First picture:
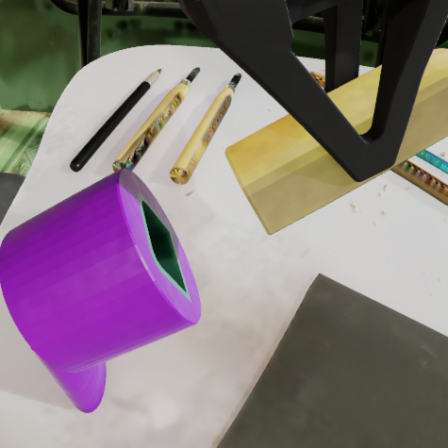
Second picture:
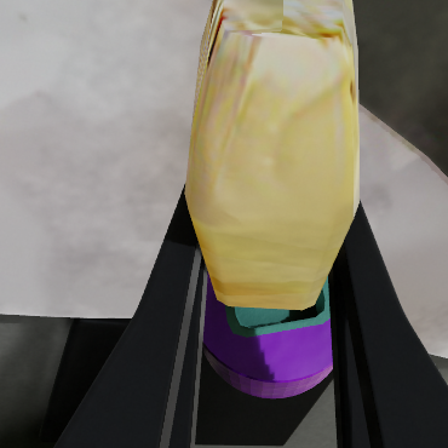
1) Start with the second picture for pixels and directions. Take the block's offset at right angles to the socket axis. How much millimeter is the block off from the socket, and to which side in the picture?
3.4 mm to the left
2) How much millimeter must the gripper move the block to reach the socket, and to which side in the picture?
3.4 mm to the right
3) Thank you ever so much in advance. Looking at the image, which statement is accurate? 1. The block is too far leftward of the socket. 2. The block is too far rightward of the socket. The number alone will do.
1
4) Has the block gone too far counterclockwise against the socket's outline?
No
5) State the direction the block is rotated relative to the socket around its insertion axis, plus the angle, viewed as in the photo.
clockwise, 13°
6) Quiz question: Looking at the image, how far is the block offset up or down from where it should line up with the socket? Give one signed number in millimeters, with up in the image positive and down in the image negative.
-3.2 mm
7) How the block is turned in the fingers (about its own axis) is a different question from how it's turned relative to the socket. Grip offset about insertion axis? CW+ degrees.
+2°
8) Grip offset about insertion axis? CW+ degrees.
+2°
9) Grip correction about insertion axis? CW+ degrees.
-2°
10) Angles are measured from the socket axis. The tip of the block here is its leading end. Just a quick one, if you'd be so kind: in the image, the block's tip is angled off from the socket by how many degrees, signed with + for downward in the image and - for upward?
-3°
